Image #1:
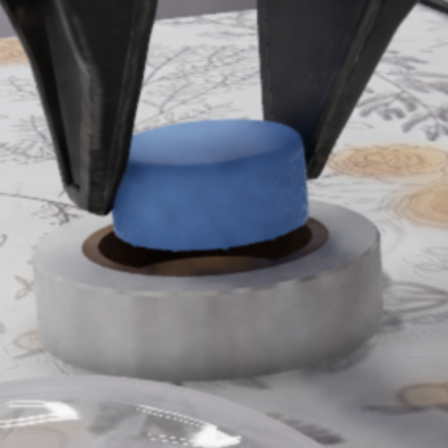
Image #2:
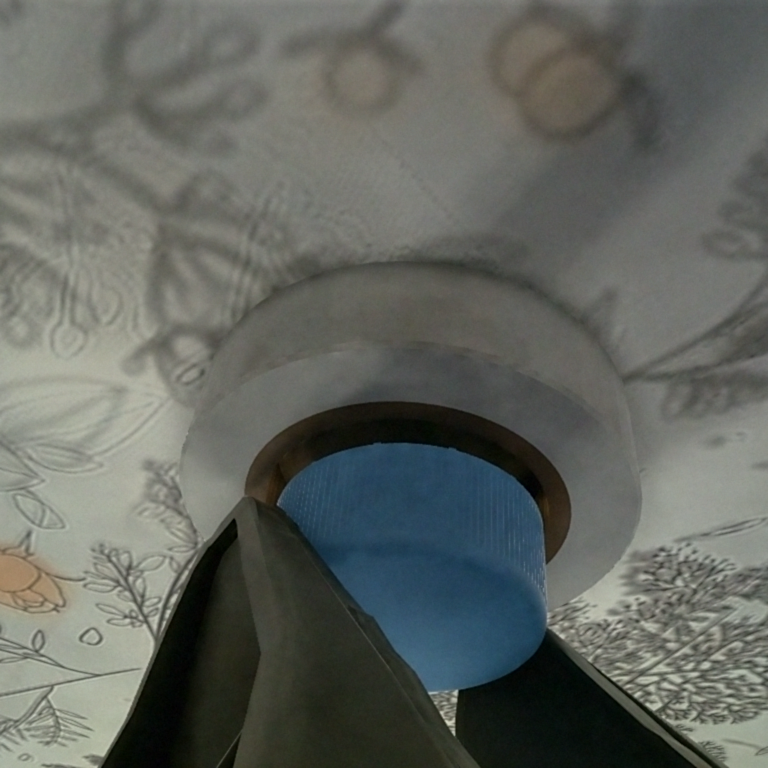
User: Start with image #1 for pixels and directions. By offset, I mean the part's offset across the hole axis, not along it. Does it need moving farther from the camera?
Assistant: Yes.
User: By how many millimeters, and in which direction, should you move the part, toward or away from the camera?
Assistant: 1.5 mm away from the camera
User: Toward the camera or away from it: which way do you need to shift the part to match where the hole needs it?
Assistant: Away
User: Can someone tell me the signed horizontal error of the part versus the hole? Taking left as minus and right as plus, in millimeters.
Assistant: +1.3 mm
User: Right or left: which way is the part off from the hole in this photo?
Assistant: It's off to the right.
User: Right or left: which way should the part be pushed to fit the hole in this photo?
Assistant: It should be pushed to the left.
